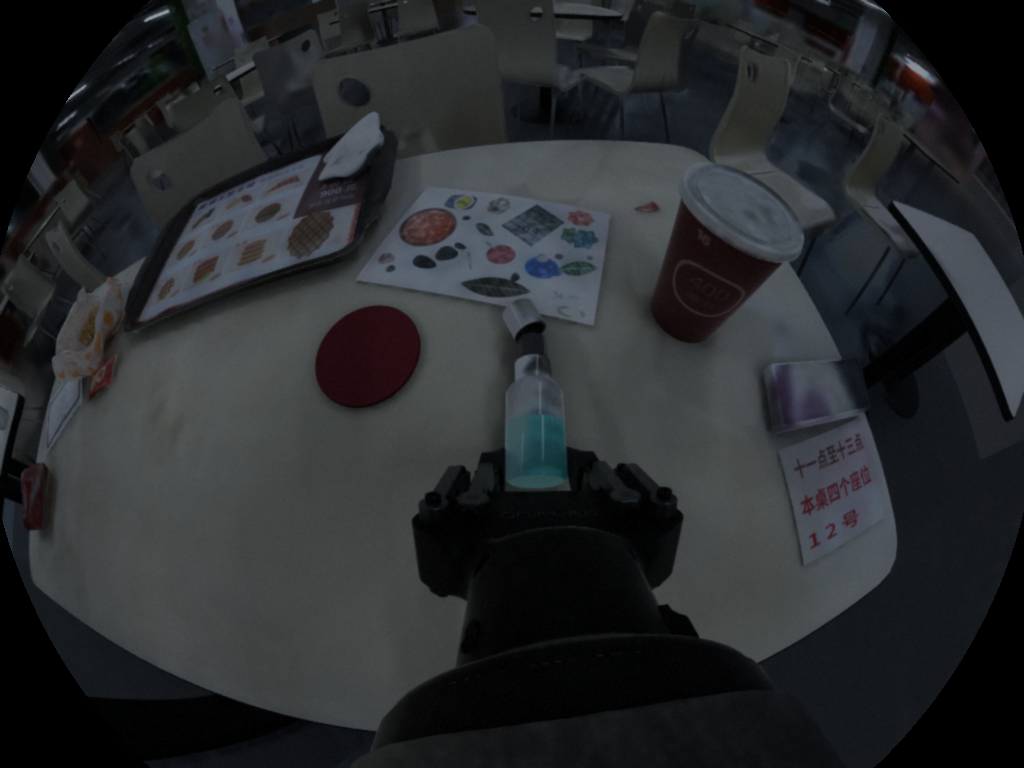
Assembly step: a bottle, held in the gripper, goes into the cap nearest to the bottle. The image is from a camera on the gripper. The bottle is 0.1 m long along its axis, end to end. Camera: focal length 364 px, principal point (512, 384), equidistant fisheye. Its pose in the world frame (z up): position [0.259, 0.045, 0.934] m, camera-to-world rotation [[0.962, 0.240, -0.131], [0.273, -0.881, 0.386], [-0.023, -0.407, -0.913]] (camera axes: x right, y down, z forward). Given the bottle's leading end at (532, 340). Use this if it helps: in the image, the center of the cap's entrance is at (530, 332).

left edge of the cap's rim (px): (517, 339)
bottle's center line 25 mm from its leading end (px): (533, 371)
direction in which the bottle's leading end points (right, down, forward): [0.00, -0.87, 0.49]
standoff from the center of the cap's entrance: 0.69 cm
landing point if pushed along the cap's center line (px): (528, 333)
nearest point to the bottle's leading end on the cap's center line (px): (535, 339)
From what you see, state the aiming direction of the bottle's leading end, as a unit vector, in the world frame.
[-0.27, 0.96, -0.10]
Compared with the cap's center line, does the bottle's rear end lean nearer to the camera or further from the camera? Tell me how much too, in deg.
13 degrees nearer
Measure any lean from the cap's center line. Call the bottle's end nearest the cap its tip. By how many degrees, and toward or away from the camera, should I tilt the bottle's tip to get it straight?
13 degrees, toward the camera.
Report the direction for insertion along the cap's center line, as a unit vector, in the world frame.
[-0.65, 0.76, 0.00]
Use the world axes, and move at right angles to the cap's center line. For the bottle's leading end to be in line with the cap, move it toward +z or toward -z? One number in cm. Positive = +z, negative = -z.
0.00
